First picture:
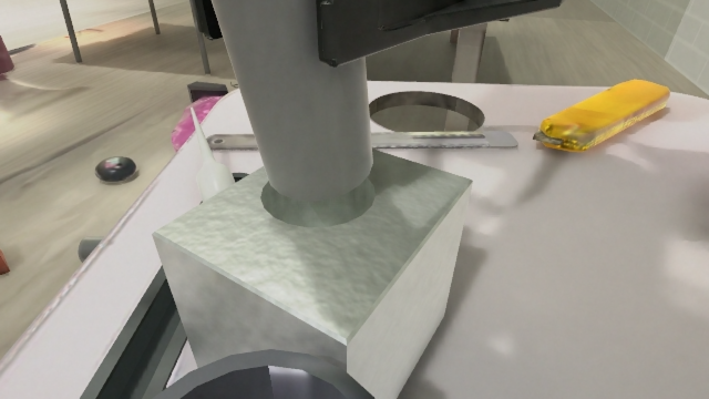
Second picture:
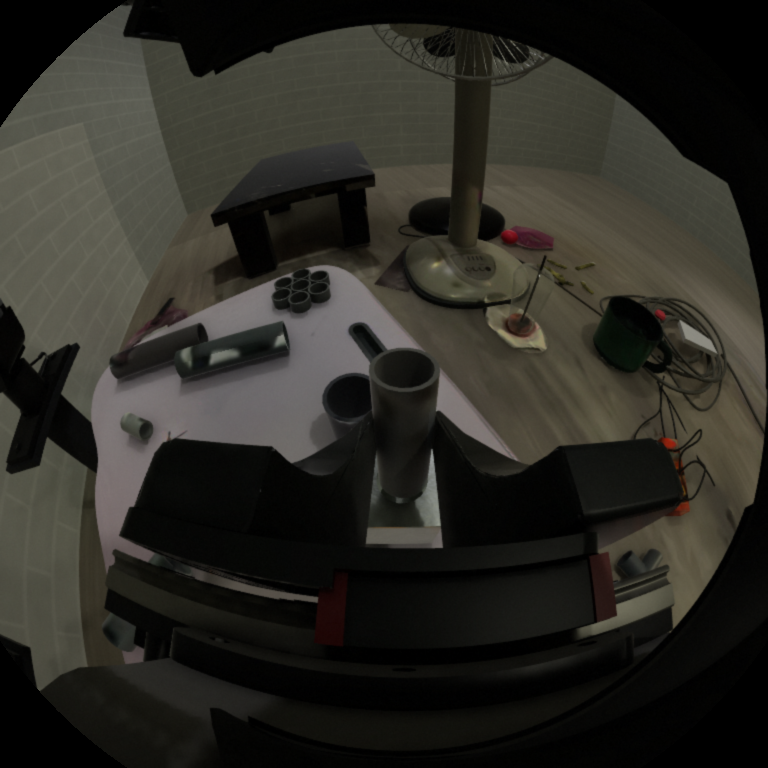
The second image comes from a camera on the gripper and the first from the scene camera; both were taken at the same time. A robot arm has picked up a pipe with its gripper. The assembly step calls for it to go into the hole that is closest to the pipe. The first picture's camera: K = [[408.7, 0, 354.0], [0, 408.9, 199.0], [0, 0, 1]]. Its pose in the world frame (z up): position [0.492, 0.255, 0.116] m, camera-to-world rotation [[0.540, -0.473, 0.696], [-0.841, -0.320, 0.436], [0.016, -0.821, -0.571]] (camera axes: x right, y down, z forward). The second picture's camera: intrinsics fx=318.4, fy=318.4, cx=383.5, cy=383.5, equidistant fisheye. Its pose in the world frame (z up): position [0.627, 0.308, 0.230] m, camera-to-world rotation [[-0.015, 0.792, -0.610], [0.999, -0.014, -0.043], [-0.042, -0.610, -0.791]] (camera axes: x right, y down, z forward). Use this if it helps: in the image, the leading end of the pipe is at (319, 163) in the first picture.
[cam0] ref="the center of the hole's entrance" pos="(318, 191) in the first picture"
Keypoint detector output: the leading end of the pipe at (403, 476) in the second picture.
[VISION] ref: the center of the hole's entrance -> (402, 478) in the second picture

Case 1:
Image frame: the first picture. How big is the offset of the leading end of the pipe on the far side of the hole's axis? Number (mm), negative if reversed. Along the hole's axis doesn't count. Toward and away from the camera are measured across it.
1.6
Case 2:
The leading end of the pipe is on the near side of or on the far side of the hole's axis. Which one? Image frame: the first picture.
far side
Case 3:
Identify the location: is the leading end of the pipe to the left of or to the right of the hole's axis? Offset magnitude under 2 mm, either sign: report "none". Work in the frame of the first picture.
none
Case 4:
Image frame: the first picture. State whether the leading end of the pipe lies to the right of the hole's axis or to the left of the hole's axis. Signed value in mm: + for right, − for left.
0.6
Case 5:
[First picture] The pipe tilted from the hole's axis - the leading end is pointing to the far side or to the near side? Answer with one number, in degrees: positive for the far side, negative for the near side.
8.9
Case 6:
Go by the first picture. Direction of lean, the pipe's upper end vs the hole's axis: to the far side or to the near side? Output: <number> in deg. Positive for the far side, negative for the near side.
-8.9
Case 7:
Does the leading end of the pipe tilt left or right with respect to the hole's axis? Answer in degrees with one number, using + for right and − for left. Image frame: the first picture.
6.9
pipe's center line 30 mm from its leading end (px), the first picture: (297, 48)
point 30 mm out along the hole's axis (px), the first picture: (314, 77)
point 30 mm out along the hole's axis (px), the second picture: (402, 457)
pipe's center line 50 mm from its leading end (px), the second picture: (404, 414)
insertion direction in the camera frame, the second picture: [0.04, 0.61, 0.79]
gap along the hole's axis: 7.5 mm
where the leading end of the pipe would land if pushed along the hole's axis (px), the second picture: (403, 481)
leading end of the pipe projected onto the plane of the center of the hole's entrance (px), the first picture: (320, 188)
